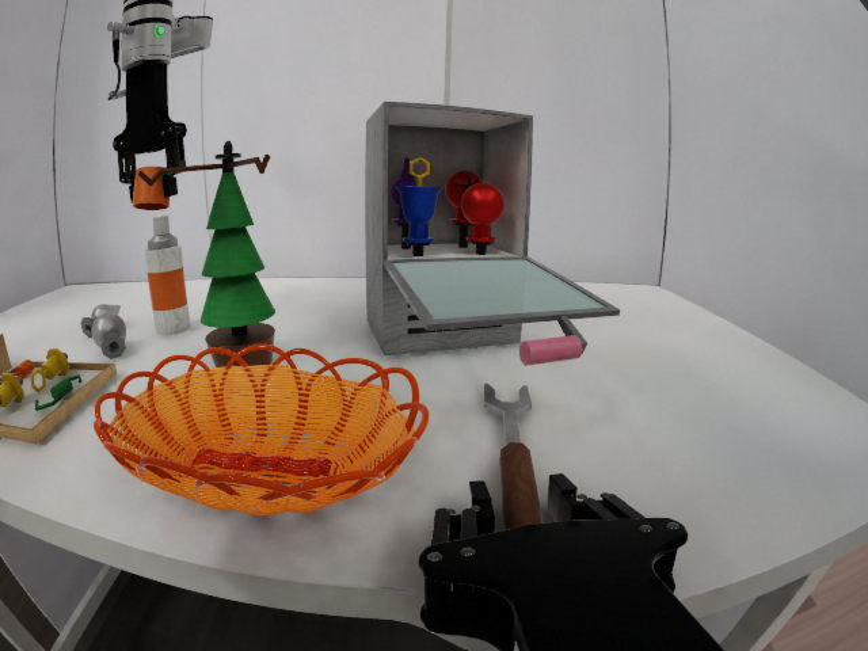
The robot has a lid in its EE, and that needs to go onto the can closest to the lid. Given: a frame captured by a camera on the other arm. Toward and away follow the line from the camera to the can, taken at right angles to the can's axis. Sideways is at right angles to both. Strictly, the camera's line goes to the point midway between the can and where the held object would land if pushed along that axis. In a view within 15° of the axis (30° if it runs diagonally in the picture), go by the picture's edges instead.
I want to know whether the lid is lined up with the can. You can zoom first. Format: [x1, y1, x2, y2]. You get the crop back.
[70, 110, 210, 250]
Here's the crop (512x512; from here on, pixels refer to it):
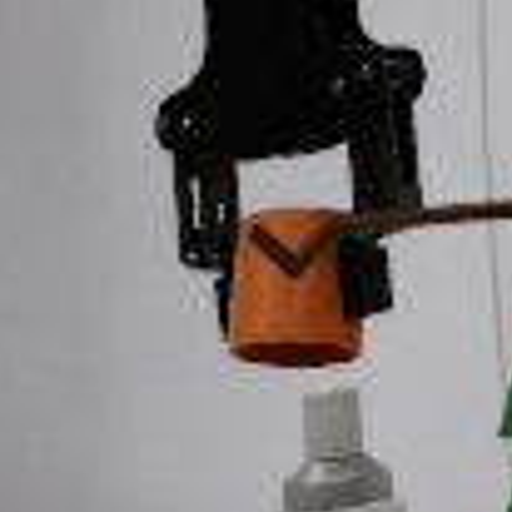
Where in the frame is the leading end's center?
[294, 354]
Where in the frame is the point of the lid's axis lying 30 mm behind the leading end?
[303, 257]
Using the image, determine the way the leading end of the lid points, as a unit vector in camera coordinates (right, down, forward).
[-0.01, 1.00, 0.07]
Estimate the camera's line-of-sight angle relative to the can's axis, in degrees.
88 degrees
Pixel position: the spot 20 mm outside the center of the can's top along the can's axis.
[326, 324]
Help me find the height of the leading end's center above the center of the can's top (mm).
12 mm
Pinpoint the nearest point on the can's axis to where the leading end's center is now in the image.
[328, 350]
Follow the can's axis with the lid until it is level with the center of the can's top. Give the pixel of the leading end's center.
[296, 395]
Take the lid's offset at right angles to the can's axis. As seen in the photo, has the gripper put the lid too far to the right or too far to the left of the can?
It has put it too far to the left.
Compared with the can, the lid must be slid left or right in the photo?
Right
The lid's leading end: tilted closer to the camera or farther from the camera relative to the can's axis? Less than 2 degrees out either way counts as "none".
closer
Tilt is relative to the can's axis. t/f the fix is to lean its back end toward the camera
true
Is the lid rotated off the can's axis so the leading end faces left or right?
left
